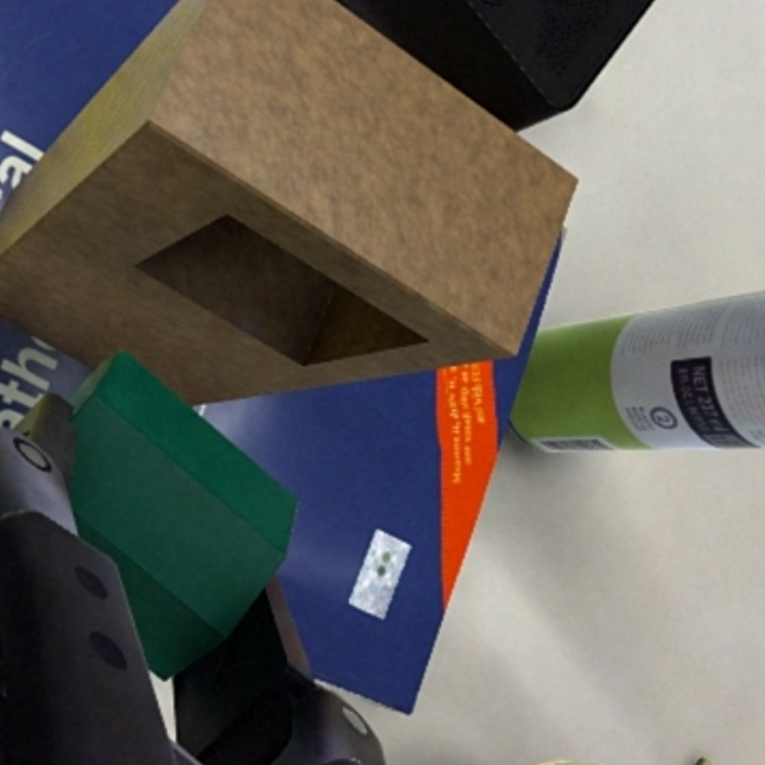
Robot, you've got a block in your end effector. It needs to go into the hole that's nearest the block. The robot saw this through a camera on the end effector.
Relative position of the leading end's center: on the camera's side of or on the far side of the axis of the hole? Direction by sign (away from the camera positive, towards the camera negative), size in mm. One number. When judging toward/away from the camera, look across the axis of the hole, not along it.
+0.8
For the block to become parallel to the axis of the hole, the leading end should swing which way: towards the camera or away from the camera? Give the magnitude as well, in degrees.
0°
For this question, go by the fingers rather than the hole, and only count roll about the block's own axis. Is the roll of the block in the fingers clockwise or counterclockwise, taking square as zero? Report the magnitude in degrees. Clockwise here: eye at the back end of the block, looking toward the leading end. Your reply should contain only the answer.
Counterclockwise, 3°
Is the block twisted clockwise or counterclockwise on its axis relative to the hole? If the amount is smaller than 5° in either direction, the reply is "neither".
Counterclockwise
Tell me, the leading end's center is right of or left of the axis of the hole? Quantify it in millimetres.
Left, 2.7 mm
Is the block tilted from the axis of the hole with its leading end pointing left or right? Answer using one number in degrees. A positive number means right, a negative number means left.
+14
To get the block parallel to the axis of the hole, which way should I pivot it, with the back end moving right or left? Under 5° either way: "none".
Right
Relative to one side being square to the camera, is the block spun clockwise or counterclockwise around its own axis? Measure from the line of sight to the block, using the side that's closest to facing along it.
Clockwise
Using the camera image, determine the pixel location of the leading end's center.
(198, 428)
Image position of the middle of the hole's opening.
(270, 300)
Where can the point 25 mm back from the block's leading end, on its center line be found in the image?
(110, 540)
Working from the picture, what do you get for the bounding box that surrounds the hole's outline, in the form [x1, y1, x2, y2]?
[132, 213, 431, 366]
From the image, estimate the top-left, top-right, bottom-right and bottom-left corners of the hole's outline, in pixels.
(132, 266), (227, 213), (431, 341), (302, 366)
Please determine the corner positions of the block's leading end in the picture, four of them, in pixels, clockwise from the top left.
(102, 361), (124, 346), (304, 501), (264, 499)
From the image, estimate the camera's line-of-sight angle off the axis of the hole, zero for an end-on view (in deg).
68°
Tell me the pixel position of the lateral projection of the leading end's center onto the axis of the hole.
(213, 433)
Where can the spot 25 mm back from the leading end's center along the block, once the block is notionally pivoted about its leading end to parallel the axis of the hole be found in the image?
(141, 559)
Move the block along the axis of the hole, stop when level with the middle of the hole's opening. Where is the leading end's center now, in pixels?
(255, 296)
